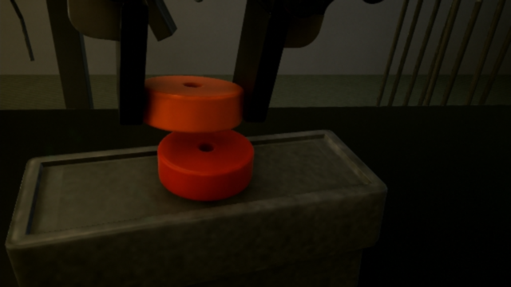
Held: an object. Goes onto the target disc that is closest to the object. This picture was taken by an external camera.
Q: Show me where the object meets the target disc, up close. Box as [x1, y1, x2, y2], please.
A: [90, 40, 300, 250]
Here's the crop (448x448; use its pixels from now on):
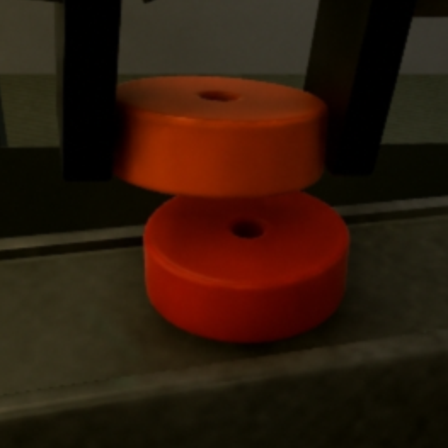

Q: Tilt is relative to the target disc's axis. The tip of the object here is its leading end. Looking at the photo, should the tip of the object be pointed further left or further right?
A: It should be pointed further right.

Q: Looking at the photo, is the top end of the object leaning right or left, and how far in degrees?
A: Right, 2°

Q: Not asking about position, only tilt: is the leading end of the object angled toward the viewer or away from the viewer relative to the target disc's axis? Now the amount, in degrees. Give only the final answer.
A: Toward, 11°

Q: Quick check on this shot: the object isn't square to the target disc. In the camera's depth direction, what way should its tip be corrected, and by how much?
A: Away from the camera, 11°
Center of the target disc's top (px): (248, 226)
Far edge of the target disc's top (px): (246, 178)
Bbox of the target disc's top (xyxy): [144, 179, 349, 284]
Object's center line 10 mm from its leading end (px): (218, 105)
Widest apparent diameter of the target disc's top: 206 px
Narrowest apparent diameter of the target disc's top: 105 px
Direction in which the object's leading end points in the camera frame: [-0.09, 0.94, 0.33]
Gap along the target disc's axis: 11.0 mm
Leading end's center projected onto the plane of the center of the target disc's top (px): (217, 226)
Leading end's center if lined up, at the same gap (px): (248, 167)
